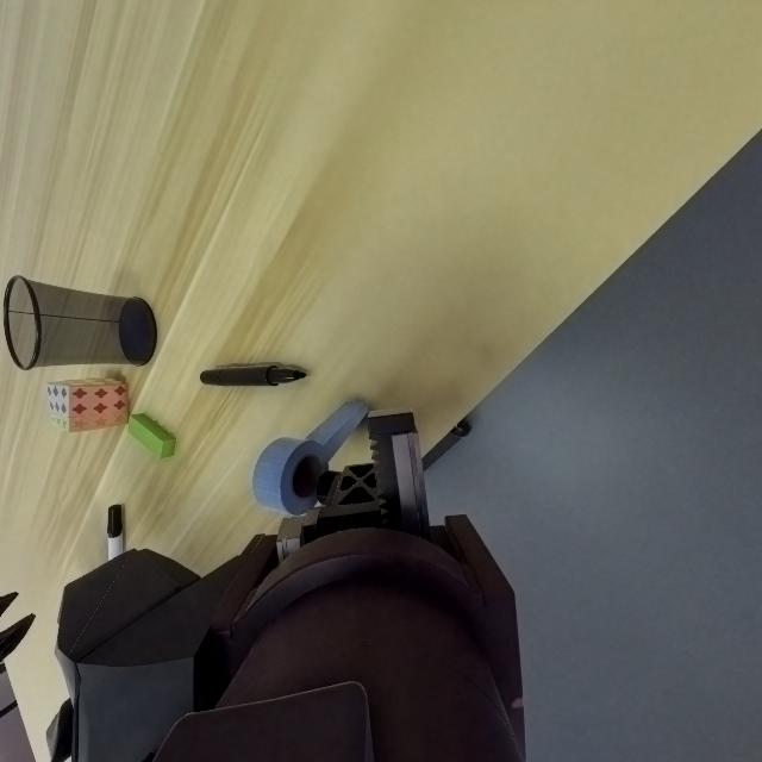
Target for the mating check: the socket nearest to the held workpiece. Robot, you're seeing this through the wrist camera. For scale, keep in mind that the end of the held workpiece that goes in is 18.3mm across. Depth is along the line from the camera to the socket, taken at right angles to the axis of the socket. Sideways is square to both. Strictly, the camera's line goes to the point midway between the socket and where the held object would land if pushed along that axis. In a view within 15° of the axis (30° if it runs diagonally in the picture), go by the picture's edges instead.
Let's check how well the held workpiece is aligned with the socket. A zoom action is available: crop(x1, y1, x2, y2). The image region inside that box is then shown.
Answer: crop(250, 410, 370, 530)
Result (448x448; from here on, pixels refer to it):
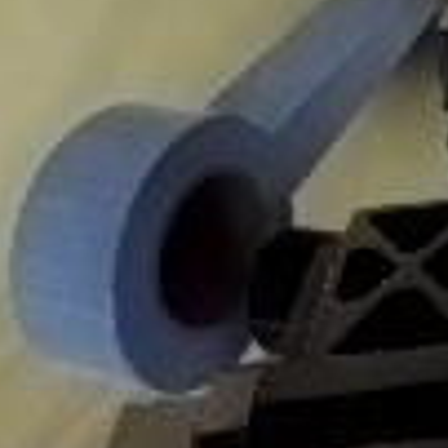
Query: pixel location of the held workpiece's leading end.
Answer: [285, 289]
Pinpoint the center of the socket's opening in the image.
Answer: [212, 249]
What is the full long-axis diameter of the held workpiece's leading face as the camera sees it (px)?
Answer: 131
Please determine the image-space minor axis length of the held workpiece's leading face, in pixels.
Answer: 76
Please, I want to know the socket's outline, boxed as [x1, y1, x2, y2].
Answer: [159, 172, 260, 329]
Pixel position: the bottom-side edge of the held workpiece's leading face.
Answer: [273, 355]
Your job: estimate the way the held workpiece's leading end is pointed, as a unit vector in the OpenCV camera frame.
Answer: [-0.88, 0.08, 0.47]
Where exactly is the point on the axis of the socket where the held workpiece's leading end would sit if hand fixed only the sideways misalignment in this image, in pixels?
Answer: [235, 253]
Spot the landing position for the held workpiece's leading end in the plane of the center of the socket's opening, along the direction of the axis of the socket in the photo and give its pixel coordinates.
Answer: [264, 285]
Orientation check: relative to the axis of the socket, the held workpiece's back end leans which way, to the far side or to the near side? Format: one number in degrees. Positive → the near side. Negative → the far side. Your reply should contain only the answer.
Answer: 4
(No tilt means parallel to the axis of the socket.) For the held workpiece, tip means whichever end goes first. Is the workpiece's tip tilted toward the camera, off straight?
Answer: No.
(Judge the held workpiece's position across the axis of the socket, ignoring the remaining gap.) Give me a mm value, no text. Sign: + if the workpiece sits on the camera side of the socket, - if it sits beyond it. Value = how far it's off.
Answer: -14.2
